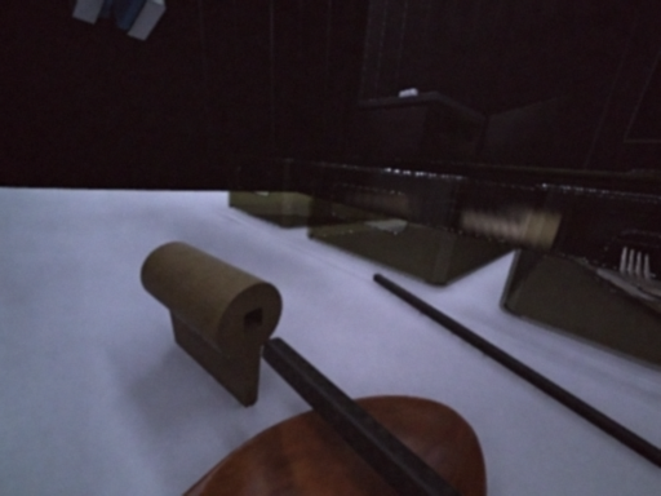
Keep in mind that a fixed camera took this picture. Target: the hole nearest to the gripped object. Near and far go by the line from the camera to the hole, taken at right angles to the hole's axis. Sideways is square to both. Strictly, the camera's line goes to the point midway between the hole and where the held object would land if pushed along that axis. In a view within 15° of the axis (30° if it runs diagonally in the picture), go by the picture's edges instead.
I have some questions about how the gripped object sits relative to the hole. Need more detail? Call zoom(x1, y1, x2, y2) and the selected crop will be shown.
zoom(230, 270, 360, 400)
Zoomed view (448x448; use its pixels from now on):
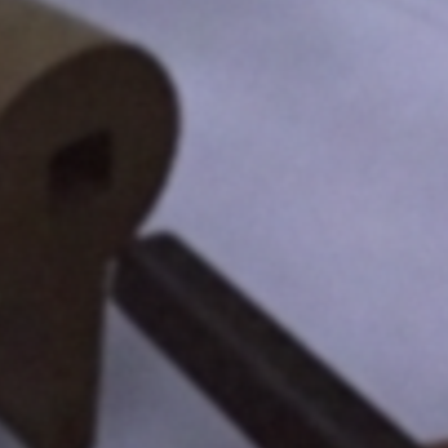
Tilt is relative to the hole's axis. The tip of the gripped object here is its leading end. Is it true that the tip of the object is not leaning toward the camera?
Yes
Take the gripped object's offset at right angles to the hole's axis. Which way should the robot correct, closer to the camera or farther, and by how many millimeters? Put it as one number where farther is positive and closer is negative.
-3.7 mm
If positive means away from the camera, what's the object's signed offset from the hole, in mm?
+3.7 mm
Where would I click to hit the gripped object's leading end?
(135, 259)
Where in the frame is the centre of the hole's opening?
(81, 173)
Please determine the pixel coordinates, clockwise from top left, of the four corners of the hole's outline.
(47, 153), (113, 123), (112, 191), (47, 224)
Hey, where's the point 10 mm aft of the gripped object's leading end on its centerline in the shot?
(212, 331)
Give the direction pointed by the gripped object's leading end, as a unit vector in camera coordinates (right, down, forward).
[-0.71, -0.30, 0.63]
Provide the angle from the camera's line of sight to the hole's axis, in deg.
48
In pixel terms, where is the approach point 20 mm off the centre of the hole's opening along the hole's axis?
(260, 286)
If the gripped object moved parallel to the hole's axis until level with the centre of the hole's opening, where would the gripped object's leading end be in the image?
(81, 223)
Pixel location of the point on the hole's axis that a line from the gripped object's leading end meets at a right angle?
(135, 207)
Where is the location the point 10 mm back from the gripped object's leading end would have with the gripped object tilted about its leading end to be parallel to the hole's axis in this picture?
(224, 320)
